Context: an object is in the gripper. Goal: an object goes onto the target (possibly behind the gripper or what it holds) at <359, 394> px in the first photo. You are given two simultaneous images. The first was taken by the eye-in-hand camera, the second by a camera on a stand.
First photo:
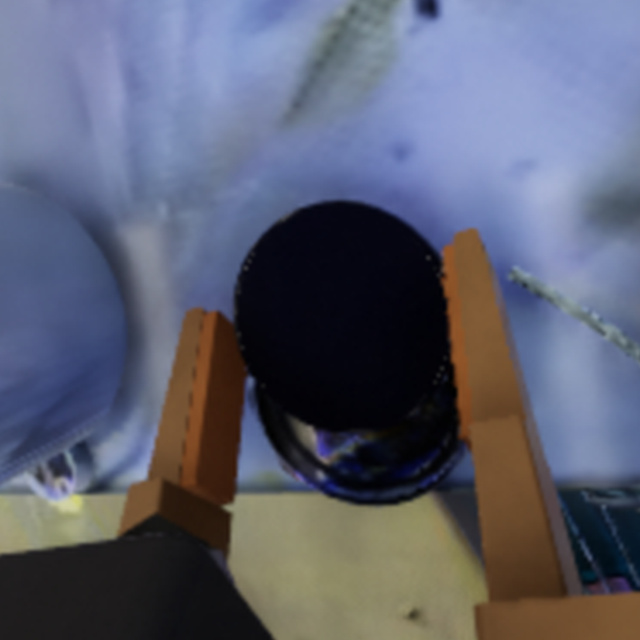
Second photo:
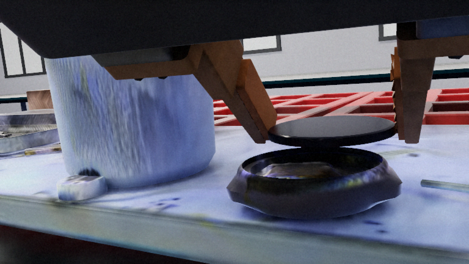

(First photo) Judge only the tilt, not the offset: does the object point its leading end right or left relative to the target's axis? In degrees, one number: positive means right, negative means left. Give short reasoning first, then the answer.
Leading end at (342, 319)
10 mm back along its center line: (325, 330)
If it were straight, that would be at (324, 328)
The difference has a component of 0.8 px right
At about 5.34 px/mm, that's 0.8 / 5.34 = 0.1 mm
Its back end leans asin(0.1 / 10) = 1° that way, so its leading end points left
Answer: -1

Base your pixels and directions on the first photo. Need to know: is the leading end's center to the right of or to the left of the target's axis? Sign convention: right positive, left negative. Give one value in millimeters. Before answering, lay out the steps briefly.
Leading end at (342, 319), target at (359, 394)
Gap along the axis ≈ 8.1 mm
Pushed straight on, it lands at (355, 312)
Its miss has a component of 4.7 px left
Scale that way ≈ 4.69 px/mm
Offset = 4.7 / 4.69 = 1.0 mm
Answer: -1.0

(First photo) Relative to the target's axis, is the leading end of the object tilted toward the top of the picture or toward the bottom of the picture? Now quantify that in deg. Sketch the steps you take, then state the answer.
Leading end at (342, 319)
10 mm back along its center line: (325, 330)
If it were straight, that would be at (324, 328)
The difference has a component of 1.4 px toward the bottom of the picture
At about 5.61 px/mm, that's 1.4 / 5.61 = 0.2 mm
Its back end leans asin(0.2 / 10) = 1° that way, so its leading end points toward the top of the picture
Answer: 1° up

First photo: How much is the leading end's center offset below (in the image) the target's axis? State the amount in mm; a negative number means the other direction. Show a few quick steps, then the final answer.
Leading end at (342, 319), target at (359, 394)
Gap along the axis ≈ 8.1 mm
Pushed straight on, it lands at (355, 312)
Its miss has a component of 80.9 px toward the top of the picture
Scale that way ≈ 4.8 px/mm
Offset = 80.9 / 4.8 = 16.9 mm
Answer: -16.9
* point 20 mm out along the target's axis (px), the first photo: (326, 424)
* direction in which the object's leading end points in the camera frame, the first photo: [0.33, -0.20, 0.92]
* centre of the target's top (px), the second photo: (310, 166)
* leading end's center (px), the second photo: (330, 133)
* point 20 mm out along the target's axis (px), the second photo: (307, 106)
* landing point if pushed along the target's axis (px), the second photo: (331, 155)

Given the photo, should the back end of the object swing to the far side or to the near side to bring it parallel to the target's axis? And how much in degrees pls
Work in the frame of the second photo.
2° to the far side

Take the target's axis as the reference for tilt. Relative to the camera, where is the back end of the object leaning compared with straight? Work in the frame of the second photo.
Toward the camera
